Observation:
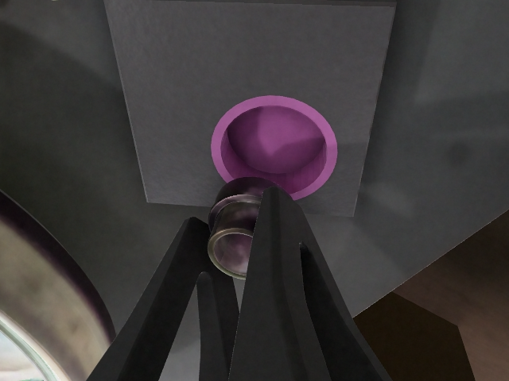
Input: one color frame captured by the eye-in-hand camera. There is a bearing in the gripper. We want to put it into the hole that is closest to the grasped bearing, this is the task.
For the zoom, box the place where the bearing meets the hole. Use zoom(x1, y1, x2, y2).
zoom(80, 60, 360, 340)
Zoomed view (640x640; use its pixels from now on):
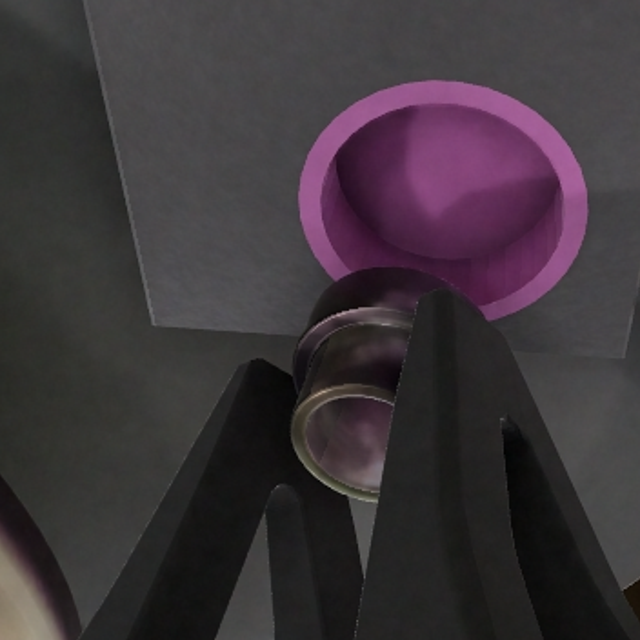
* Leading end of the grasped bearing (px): (402, 343)
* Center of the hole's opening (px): (441, 214)
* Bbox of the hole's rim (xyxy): [320, 104, 564, 309]
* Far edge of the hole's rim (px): (426, 308)
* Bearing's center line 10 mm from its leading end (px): (385, 394)
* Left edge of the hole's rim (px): (320, 197)
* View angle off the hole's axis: 33.2 deg
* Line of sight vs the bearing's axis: 39.8 deg
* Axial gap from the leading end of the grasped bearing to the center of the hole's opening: 5.4 mm
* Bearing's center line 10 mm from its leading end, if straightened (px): (393, 398)
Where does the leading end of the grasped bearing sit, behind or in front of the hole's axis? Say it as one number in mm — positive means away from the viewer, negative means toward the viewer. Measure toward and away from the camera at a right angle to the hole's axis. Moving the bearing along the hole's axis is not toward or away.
16.9
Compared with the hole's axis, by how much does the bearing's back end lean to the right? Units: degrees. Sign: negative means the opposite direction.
-6.0
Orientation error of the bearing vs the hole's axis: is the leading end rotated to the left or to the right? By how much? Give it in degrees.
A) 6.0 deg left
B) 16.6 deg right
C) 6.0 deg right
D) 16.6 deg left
C
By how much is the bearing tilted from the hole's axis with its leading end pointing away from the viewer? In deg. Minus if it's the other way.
2.1
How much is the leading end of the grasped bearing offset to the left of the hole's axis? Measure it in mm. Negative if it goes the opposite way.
2.5
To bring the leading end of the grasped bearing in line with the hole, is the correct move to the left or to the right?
Right
